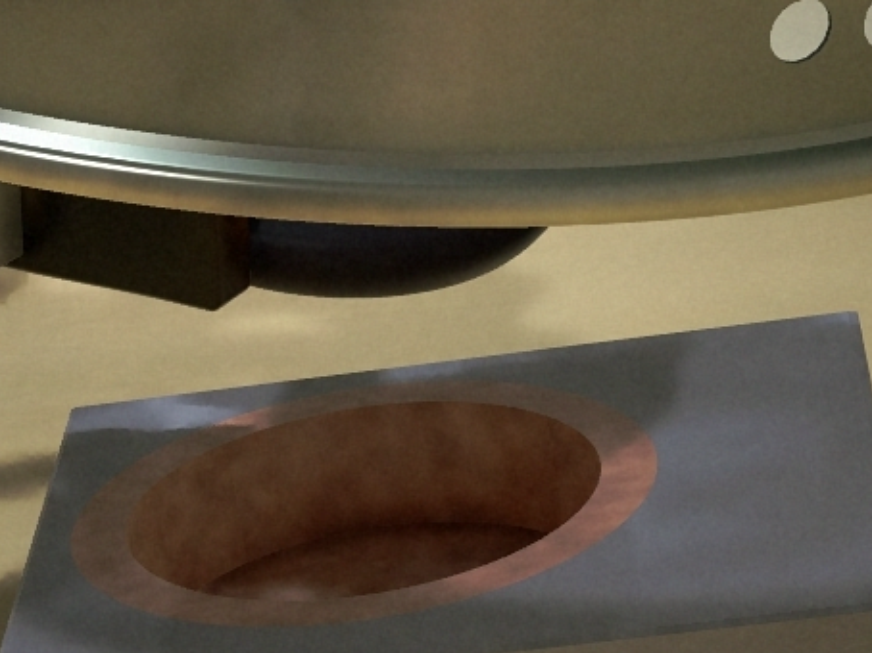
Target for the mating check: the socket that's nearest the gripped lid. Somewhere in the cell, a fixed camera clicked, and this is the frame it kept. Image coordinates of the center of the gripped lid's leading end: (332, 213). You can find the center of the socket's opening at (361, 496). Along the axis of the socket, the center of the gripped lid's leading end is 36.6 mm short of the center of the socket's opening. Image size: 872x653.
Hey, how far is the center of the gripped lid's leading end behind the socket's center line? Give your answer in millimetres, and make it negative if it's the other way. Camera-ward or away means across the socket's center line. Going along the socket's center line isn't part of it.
-2
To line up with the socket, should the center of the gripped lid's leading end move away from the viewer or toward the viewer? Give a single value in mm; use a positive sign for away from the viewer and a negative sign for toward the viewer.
2
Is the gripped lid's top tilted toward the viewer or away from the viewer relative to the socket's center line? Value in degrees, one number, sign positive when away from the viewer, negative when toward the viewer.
-8
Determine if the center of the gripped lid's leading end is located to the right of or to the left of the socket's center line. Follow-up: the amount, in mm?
2 mm right
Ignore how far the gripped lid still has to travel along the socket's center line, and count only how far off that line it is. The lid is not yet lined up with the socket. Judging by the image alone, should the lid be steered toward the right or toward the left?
Toward the left
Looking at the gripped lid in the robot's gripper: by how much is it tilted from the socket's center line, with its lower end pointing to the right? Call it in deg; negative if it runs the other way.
-11
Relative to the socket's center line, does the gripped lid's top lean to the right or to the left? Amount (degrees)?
11 degrees right
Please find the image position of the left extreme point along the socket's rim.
(125, 534)
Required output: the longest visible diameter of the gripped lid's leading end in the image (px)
410
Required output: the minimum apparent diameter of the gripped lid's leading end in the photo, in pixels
183
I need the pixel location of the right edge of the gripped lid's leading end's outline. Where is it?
(535, 216)
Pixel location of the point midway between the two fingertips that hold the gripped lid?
(402, 121)
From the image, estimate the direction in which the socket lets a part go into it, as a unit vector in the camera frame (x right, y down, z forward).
[0.16, 0.90, 0.39]
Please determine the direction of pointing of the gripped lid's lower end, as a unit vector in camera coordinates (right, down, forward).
[-0.04, 0.85, 0.52]
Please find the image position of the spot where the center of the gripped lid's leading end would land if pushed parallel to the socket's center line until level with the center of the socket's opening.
(378, 498)
